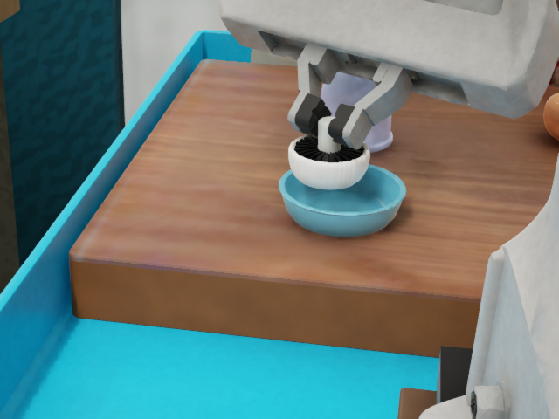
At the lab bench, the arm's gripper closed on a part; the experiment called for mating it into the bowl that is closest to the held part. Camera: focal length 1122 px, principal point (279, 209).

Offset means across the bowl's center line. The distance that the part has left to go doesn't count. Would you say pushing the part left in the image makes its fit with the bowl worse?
Yes
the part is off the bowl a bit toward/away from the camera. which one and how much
toward, 2.7 mm
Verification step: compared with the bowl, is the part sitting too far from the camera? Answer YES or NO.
NO
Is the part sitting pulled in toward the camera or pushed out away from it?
Pulled in toward the camera, 2.7 mm.
